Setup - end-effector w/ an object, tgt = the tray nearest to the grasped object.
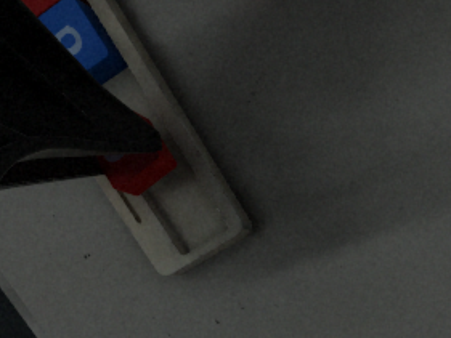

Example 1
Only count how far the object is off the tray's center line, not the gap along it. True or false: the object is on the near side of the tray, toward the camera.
False

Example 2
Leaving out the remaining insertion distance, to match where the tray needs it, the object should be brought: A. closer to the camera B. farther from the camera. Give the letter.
A

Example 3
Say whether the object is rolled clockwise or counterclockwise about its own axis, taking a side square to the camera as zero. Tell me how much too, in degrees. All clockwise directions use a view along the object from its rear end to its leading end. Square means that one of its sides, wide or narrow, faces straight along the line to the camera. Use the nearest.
clockwise, 33.4 degrees

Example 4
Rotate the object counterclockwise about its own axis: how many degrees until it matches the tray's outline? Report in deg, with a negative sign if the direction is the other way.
-5.6

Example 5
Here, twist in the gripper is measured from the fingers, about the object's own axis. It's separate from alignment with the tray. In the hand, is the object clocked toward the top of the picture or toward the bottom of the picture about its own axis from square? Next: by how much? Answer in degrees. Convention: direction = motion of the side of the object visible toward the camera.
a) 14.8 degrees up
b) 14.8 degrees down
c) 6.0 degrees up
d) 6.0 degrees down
a

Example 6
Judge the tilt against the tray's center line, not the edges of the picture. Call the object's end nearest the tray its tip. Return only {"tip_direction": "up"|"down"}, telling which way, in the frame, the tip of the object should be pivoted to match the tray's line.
{"tip_direction": "up"}

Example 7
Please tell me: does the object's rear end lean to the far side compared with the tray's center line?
yes

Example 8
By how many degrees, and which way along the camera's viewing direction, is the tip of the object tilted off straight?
5.3° toward the camera

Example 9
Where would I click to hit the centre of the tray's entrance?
(151, 158)

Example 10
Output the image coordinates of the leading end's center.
(142, 158)

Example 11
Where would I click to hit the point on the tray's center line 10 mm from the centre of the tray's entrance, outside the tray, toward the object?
(131, 150)

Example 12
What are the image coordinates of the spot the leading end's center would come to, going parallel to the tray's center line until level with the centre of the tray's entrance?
(148, 160)
